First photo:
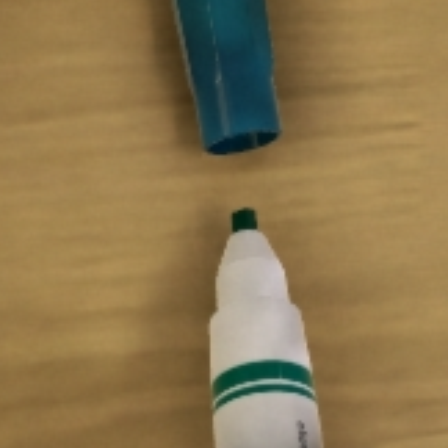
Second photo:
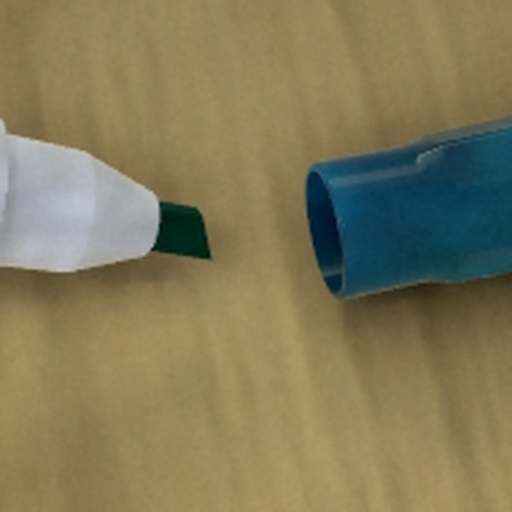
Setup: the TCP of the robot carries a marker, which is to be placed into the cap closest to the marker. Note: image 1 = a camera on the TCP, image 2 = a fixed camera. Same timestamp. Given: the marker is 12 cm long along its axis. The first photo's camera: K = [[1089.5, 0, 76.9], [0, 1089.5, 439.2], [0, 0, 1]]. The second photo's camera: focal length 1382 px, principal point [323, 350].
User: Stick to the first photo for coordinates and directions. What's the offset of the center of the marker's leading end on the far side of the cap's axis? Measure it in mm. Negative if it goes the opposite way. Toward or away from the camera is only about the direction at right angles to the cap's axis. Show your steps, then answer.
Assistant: The first photo: leading end at [244, 207], cap at [242, 142]
The second photo: leading end at [212, 243], cap at [324, 232]
Let g be the gap along the axis, d the offset away from the first photo's camera, and s the offset to the right in the first photo
s ≈ -1.6 mm
In the first photo it looks 11.4 mm out along the axis: 0.97 g + 0.24 d = 11.4
In the second photo it looks -1.2 mm across the axis (down is positive): 0.66 d + 0.76 s = -1.2
Solving: g = 11.7 mm, d = 0.0 mm
Final answer: 0.0
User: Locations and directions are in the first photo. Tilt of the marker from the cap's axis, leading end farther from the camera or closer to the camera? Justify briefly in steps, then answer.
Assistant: If it were straight, the marker would be seen about 80° from end-on
It's seen about 54° from end-on
Its tail end leans 80 - 54 = 26° closer to the camera, so its leading end points farther from the camera
Final answer: farther
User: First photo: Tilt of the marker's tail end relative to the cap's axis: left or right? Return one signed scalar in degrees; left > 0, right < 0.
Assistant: +3
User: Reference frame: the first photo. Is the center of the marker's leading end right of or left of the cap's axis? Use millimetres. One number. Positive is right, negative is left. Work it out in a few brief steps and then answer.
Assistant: Leading end at [244, 207], cap at [242, 142]
Gap along the axis ≈ 11.7 mm
Pushed straight in, it lands at [234, 144]
Its miss has a component of 8.9 px left
Scale that way ≈ 5.56 px/mm
Offset = 8.9 / 5.56 = 1.6 mm
Final answer: -1.6
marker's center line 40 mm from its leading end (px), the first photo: [266, 402]
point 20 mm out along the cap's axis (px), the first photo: [261, 250]
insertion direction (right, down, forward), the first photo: [-0.17, -0.99, 0.00]
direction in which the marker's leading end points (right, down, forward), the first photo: [-0.02, -0.91, 0.42]
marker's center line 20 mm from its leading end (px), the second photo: [25, 213]
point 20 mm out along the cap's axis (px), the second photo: [136, 270]
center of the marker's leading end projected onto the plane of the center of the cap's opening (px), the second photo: [320, 221]
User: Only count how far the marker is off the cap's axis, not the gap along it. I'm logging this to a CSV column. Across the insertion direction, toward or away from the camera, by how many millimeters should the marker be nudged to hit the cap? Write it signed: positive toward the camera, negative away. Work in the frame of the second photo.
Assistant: 1.1
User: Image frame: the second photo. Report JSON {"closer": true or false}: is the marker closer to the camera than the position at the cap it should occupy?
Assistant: {"closer": false}
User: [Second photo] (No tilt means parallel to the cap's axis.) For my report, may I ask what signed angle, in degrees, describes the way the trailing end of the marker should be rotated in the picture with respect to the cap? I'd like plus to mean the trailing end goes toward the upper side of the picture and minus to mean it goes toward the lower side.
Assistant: -19°
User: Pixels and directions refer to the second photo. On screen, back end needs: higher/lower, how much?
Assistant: Lower, 19°
